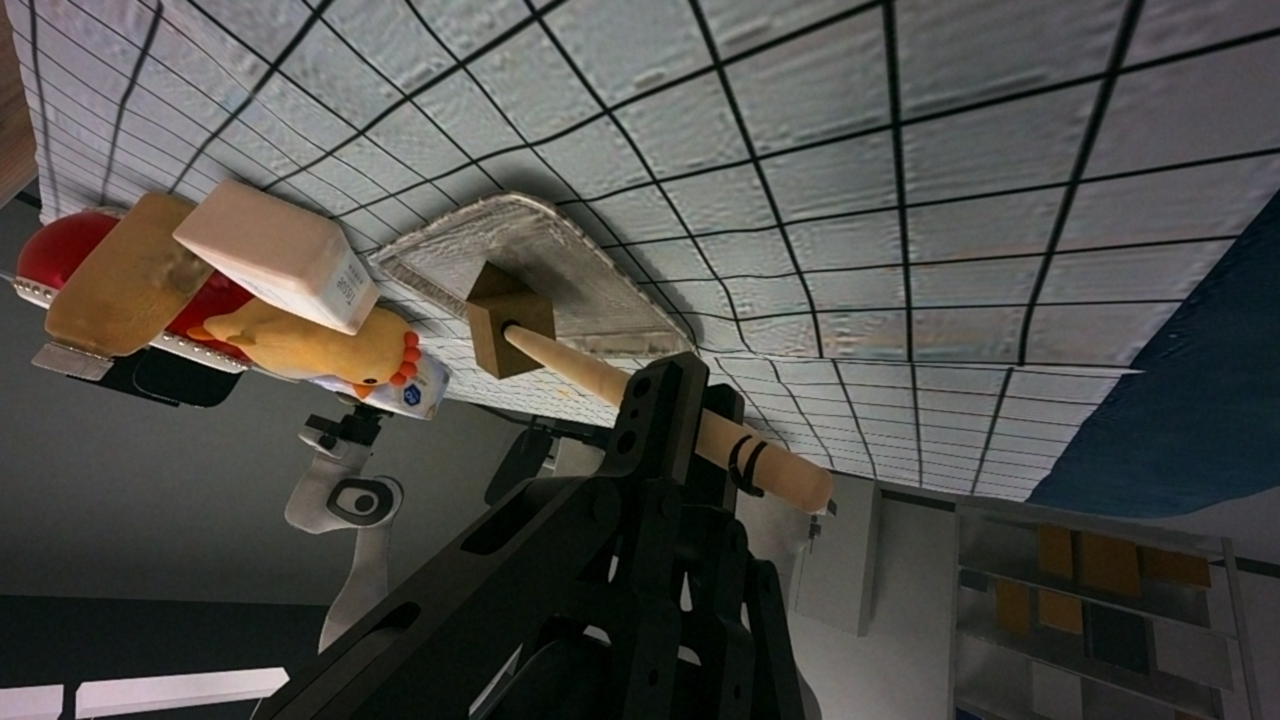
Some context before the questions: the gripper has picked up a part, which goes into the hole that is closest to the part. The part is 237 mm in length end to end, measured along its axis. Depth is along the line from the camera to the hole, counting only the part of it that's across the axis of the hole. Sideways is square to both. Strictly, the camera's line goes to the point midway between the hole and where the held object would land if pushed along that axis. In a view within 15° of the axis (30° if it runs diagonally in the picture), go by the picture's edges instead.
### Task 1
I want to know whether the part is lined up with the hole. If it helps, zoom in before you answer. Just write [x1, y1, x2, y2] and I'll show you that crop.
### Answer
[470, 280, 570, 380]
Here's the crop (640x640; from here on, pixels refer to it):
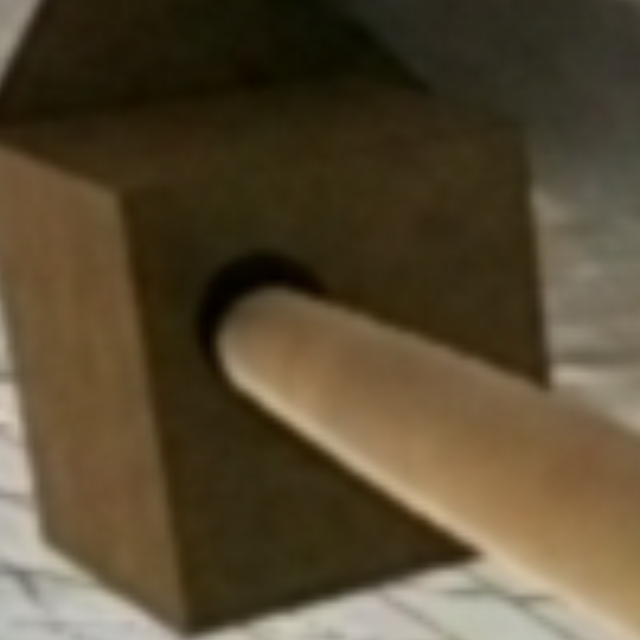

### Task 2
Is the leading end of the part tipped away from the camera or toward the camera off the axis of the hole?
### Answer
Away

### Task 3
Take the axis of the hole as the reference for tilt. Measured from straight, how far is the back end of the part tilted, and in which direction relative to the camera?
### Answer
9°, toward the camera
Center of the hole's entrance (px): (265, 319)
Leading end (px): (273, 340)
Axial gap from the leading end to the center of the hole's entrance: 4.0 mm
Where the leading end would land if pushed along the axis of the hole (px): (257, 333)
